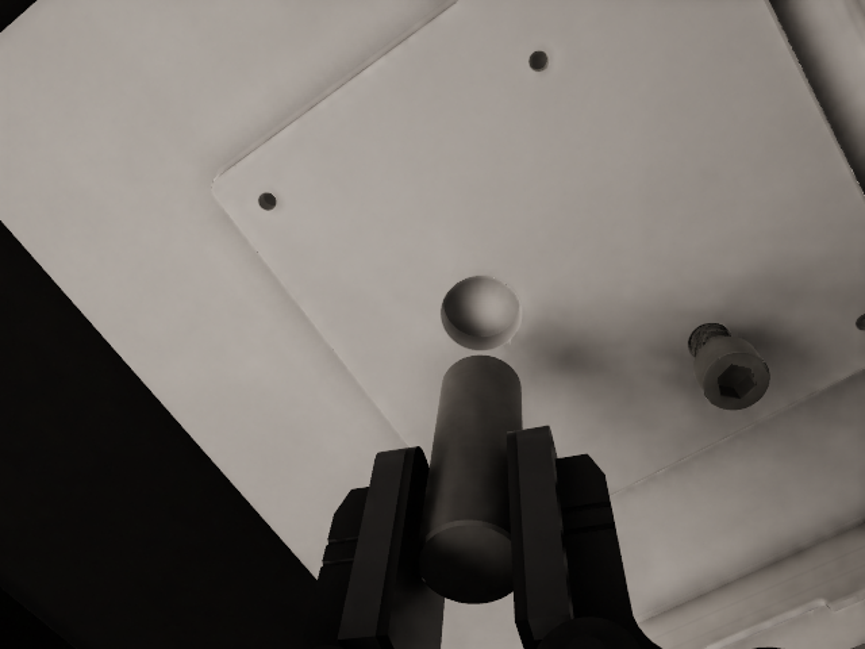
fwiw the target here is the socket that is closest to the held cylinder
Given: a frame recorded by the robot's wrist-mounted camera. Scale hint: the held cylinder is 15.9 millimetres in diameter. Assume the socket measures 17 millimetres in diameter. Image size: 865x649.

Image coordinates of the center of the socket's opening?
(481, 314)
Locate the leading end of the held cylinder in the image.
(481, 388)
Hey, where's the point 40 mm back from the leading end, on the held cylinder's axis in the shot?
(473, 522)
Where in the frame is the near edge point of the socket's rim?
(481, 276)
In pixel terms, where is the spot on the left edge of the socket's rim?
(441, 313)
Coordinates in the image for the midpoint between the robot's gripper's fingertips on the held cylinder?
(476, 509)
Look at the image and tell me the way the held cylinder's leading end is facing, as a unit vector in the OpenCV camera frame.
[0.09, -0.44, 0.89]
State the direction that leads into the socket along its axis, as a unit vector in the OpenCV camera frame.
[0.07, -0.38, 0.92]
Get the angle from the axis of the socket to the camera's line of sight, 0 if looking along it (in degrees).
22°
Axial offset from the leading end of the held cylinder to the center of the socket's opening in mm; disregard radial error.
17.5 mm
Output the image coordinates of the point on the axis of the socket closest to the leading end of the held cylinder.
(480, 347)
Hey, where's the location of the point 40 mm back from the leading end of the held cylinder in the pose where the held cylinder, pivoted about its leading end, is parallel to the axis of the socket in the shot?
(479, 508)
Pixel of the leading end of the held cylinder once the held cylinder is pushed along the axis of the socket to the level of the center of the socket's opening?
(481, 352)
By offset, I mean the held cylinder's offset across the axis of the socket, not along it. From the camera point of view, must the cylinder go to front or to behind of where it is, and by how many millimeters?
To front, 9.1 mm
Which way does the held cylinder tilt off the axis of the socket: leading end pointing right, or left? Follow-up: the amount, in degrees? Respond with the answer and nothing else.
right, 1°
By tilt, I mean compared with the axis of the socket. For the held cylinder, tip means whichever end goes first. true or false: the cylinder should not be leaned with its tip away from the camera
false
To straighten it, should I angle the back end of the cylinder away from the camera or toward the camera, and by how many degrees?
Toward the camera, 4 degrees
